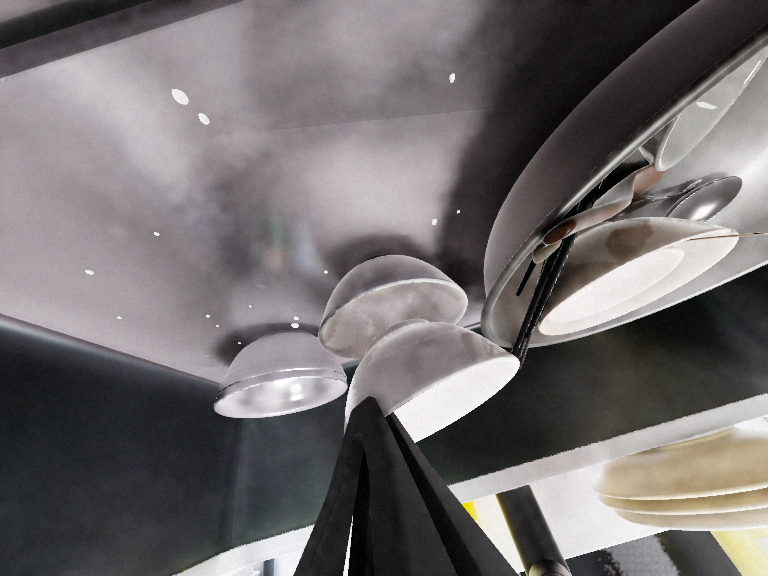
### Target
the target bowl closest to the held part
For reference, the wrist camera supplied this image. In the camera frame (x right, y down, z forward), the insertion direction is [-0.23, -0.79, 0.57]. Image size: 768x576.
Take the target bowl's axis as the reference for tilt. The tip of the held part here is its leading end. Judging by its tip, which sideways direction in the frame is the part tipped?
Left
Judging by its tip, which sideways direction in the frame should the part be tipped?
Right
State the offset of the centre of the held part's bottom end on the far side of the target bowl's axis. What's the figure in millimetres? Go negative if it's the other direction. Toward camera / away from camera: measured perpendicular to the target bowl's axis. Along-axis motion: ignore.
-0.4
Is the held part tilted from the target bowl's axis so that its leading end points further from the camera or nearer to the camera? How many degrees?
5° further
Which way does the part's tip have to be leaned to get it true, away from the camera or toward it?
Toward
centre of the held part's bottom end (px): (398, 342)
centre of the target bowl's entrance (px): (395, 327)
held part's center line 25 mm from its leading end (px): (414, 372)
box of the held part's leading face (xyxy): [363, 317, 431, 363]
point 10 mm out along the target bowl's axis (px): (399, 339)
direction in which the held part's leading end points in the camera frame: [-0.39, -0.67, 0.63]
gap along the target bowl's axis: 11.8 mm
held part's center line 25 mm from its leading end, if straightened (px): (408, 376)
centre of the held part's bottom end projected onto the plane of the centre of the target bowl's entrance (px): (394, 328)
